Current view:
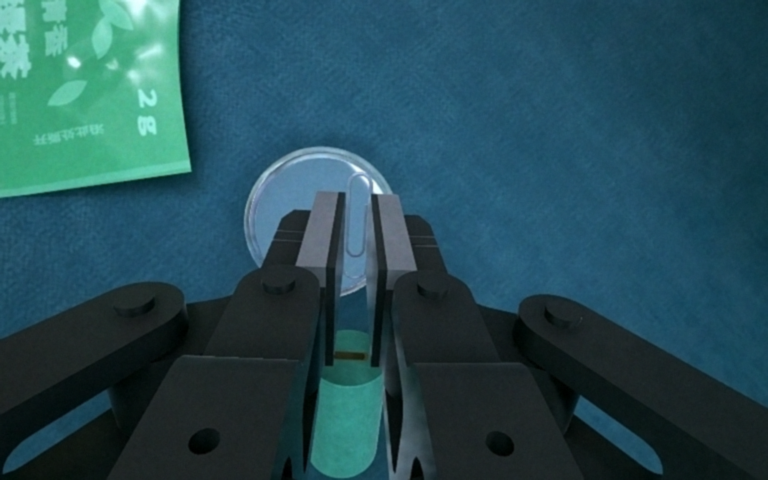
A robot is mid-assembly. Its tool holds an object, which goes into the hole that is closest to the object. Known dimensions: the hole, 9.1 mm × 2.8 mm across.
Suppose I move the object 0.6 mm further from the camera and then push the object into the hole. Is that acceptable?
Not yet. That move goes the wrong way. Swing the object's rear end 14 degrees nearer to the camera, pivoting on its leading end. Roll it 3 degrees clockwise, as seen from its rear end. Move the object 0.6 mm nearer to the camera. Then push it straight in.
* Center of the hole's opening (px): [348, 355]
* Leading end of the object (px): [354, 279]
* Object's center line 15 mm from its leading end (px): [356, 223]
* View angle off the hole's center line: 46 degrees
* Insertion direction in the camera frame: [-0.09, 0.87, 0.48]
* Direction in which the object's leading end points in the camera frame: [-0.06, 0.97, 0.25]
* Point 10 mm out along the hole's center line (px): [350, 328]
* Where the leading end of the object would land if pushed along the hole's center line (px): [348, 354]
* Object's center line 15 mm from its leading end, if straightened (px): [357, 228]
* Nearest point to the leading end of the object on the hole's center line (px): [354, 280]
